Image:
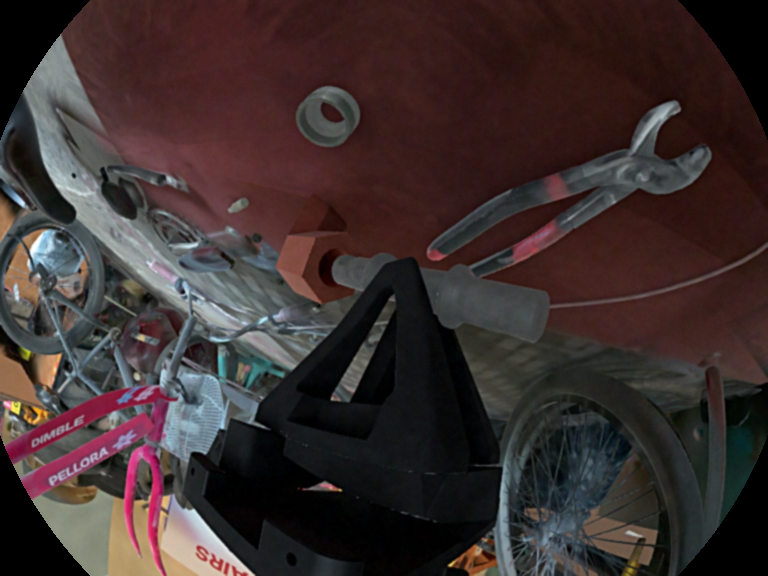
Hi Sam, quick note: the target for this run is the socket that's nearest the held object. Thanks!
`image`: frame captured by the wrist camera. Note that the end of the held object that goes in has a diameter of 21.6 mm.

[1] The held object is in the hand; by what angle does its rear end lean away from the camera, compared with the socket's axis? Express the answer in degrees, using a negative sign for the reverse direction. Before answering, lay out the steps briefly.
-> If it were straight, the held object would be seen about 35° from end-on
It's seen about 36° from end-on
Its rear end leans 36 - 35 = 1° away from the camera, so its leading end points towards the camera
=> 1
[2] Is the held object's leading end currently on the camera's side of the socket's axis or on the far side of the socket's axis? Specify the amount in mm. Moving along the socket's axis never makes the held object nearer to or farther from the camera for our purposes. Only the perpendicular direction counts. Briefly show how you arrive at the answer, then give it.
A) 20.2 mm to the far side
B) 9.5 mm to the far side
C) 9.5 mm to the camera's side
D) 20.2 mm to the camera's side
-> Leading end at [343, 269], socket at [335, 268]
Gap along the axis ≈ 22.2 mm
Pushed straight in, it lands at [322, 264]
Its miss has a component of 13.0 px towards the camera
Scale that way ≈ 1.37 px/mm
Offset = 13.0 / 1.37 = 9.5 mm
=> C
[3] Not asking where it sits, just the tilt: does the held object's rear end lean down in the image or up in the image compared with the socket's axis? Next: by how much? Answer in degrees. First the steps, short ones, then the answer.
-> Leading end at [343, 269]
50 mm back along its center line: [412, 285]
If it were straight, that would be at [412, 285]
The difference has a component of 0.1 px down in the image
At about 2.42 px/mm, that's 0.1 / 2.42 = 0.0 mm
Its rear end leans asin(0.0 / 50) = 0° that way
=> 0 deg
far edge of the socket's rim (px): [350, 271]
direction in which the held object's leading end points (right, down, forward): [-0.68, -0.18, 0.71]
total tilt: 0 deg
